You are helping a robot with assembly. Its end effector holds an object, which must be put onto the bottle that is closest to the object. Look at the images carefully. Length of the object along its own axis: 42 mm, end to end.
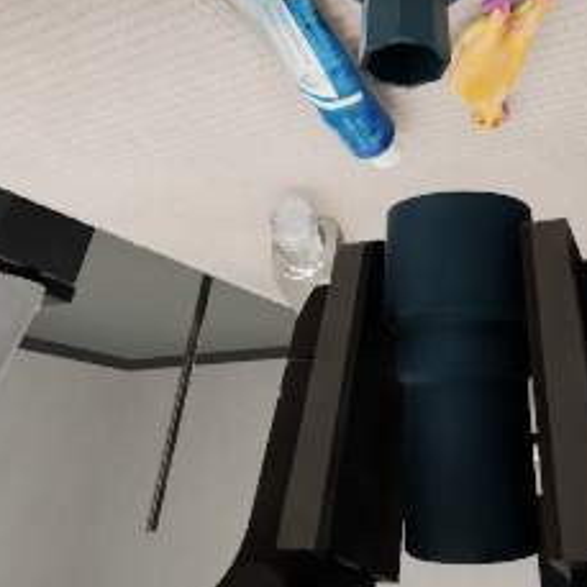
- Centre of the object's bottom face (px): [458, 210]
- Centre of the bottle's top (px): [404, 64]
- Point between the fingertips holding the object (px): [464, 299]
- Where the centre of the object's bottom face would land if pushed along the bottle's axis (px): [451, 69]
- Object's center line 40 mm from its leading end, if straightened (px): [476, 537]
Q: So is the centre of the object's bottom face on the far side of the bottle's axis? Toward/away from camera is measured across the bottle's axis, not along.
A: Yes
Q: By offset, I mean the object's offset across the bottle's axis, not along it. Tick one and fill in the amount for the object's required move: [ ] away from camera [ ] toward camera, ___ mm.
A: Toward camera, 2 mm
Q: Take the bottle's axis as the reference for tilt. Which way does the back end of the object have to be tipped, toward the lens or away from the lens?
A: Toward the lens
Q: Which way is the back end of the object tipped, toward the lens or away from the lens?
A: Away from the lens
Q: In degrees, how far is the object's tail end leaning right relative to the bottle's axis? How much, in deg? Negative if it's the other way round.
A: 1
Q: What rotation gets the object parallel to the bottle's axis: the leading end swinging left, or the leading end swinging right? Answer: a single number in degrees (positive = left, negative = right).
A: -1
